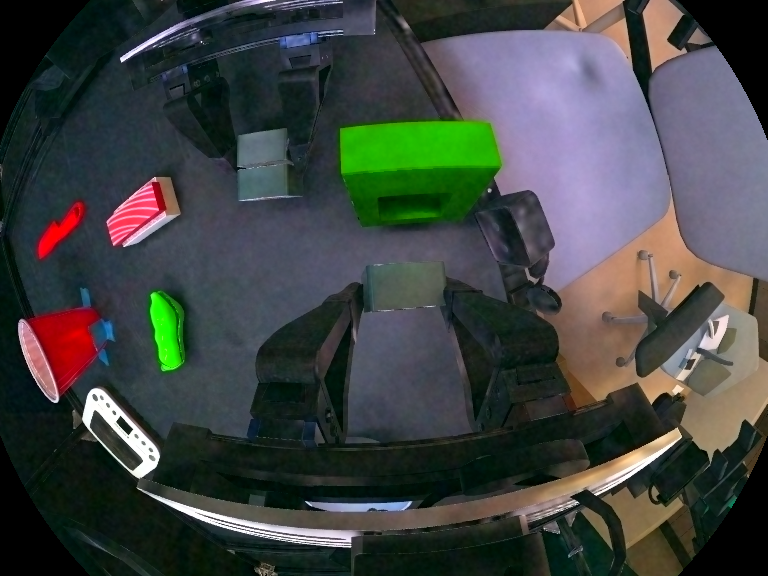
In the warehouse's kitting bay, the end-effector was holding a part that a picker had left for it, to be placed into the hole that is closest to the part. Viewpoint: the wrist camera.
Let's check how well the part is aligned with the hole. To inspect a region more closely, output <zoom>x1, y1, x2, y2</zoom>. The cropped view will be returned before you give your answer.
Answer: <zoom>250, 180, 460, 390</zoom>
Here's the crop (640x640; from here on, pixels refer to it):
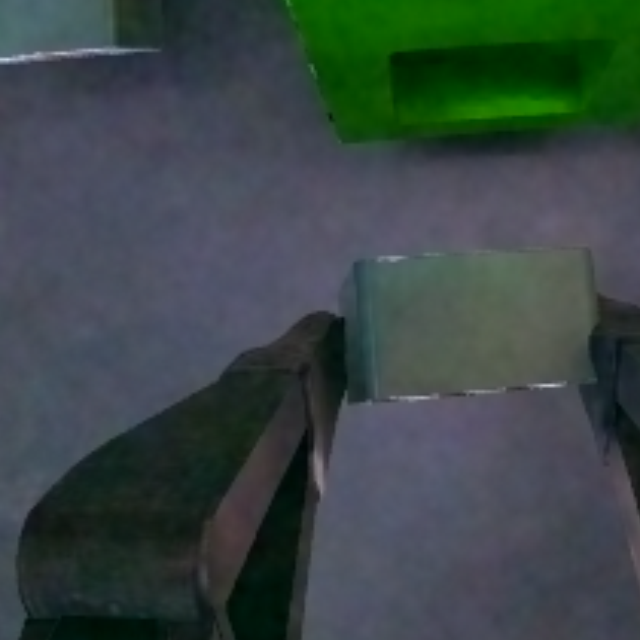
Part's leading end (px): (454,270)
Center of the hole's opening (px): (496,84)
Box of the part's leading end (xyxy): [336, 243, 595, 292]
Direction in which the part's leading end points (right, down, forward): [-0.09, -0.99, 0.08]
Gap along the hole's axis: 33 mm
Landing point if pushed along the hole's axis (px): (436,84)
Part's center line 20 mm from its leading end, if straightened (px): (464,387)

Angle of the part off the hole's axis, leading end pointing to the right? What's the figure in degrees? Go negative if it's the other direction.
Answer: -0.6

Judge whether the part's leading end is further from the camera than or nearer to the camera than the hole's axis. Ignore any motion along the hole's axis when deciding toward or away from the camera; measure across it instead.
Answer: Nearer

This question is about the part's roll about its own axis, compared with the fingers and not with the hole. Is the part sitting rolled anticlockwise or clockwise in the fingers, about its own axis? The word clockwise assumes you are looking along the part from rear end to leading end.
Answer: Clockwise

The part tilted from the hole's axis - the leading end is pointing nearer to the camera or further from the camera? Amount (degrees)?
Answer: 0.0°

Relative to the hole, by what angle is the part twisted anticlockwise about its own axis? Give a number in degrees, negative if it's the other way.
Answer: -10.6
